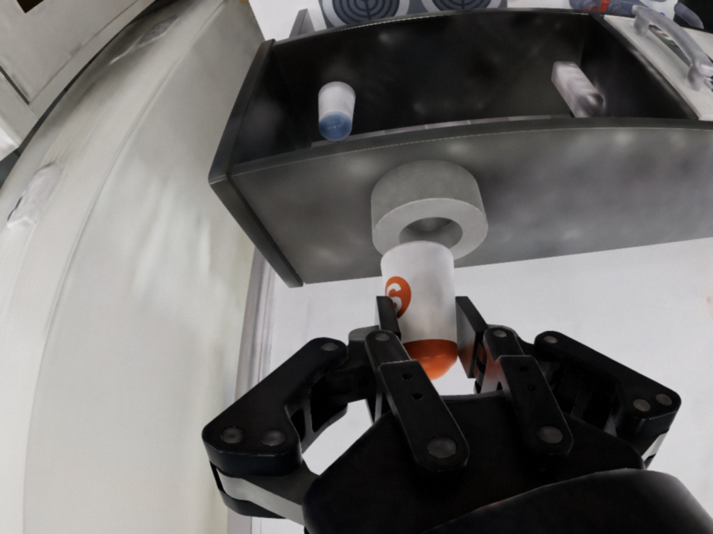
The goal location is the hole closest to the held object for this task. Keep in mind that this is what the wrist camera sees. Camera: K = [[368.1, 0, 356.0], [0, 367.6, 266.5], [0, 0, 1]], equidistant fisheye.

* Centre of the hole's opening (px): (430, 236)
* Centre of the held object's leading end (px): (416, 258)
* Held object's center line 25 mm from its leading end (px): (421, 305)
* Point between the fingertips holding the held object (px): (419, 314)
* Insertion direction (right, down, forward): [-0.01, -0.87, 0.50]
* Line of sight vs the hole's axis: 56 degrees
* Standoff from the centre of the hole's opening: 23.6 mm
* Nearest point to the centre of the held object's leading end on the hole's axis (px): (435, 273)
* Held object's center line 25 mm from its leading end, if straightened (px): (421, 305)
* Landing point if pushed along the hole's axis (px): (412, 220)
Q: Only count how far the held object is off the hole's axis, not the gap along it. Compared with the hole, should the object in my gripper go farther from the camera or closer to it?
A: It should go farther from the camera.
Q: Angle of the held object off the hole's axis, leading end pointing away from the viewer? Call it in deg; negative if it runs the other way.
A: -1
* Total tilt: 1 degree
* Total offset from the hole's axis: 19.5 mm
